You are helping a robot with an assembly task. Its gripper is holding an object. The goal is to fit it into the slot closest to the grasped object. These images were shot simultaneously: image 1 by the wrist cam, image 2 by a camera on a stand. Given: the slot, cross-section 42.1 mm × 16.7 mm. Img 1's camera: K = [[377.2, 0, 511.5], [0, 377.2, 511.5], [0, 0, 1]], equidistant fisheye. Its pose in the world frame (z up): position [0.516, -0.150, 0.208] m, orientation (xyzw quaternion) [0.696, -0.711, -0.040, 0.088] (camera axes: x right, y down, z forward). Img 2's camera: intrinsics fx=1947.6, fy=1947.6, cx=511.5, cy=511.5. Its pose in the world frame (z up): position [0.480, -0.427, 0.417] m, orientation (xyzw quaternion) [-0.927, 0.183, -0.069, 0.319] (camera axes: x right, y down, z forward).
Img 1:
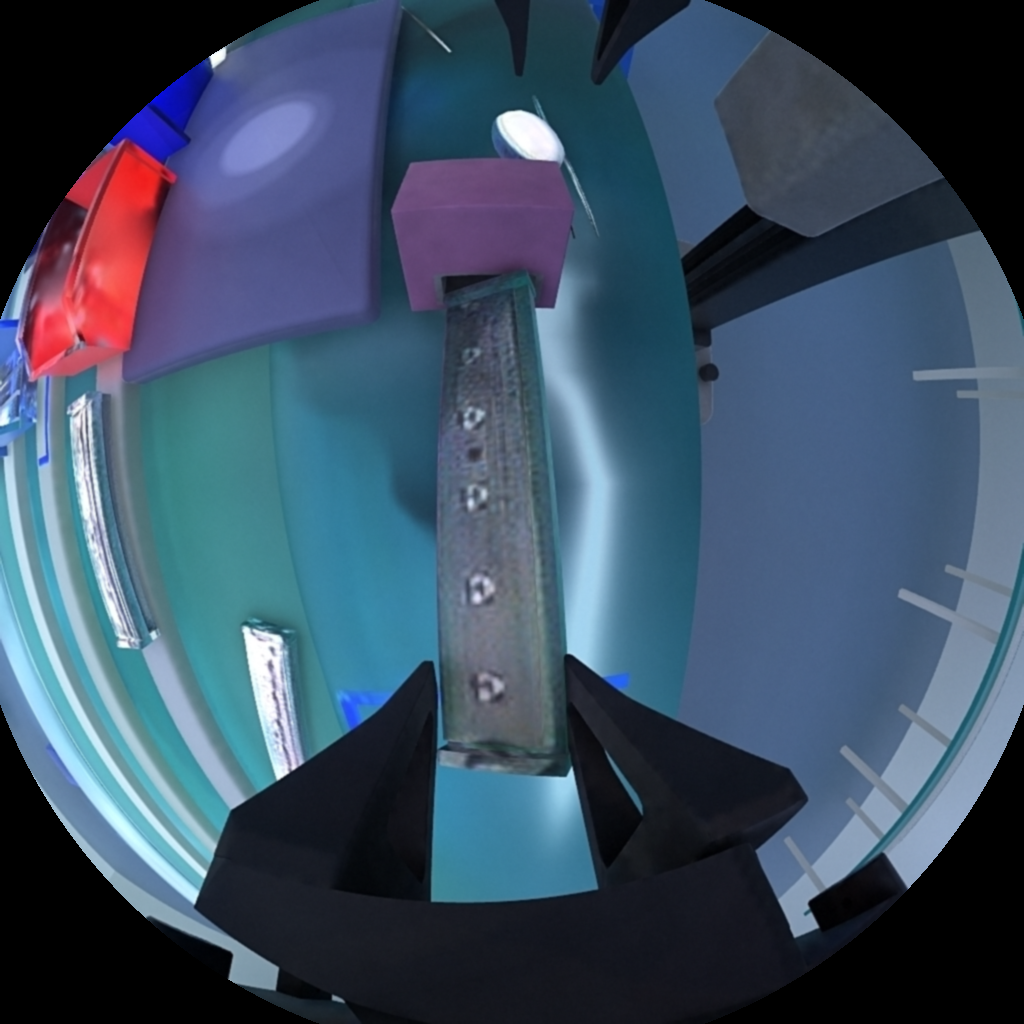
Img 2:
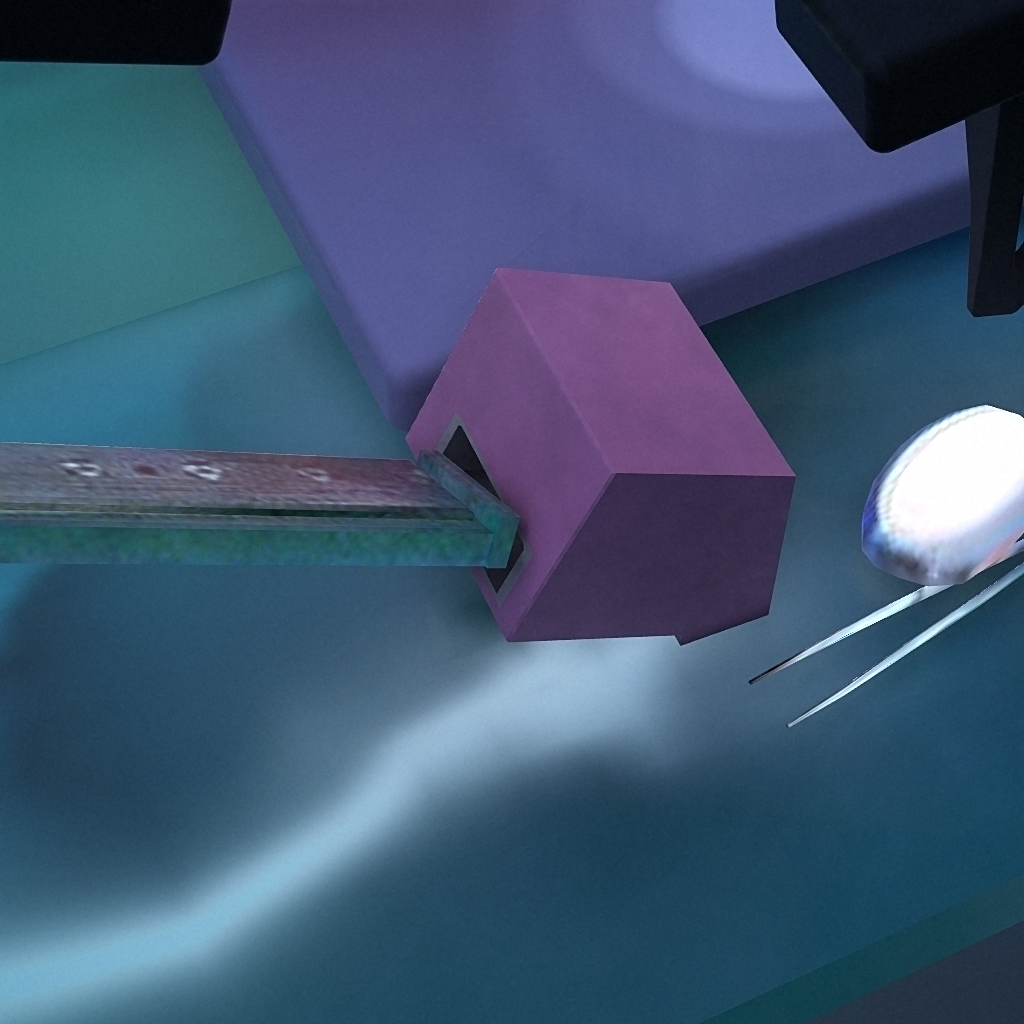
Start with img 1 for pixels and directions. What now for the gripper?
Turn the object 22° clockwise, as seen from its back end. Then slide it straight in.
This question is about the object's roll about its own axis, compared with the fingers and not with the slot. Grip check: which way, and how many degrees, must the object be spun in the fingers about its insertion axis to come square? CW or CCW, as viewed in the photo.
CW 23°
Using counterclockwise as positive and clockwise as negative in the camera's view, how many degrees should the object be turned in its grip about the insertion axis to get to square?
-23°
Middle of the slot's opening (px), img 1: (488, 288)
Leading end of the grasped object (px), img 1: (488, 290)
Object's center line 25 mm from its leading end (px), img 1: (489, 327)
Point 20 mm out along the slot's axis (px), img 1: (488, 317)
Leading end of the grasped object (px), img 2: (471, 506)
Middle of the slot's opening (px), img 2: (477, 507)
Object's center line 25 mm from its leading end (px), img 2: (384, 504)
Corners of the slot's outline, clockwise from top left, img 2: (459, 422), (525, 547), (496, 593), (433, 469)
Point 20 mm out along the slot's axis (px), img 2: (408, 506)
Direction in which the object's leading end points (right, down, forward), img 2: [0.81, 0.02, 0.58]
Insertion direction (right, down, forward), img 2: [0.83, 0.00, 0.56]
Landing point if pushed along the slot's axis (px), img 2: (478, 506)
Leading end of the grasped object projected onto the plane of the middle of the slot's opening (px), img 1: (488, 287)
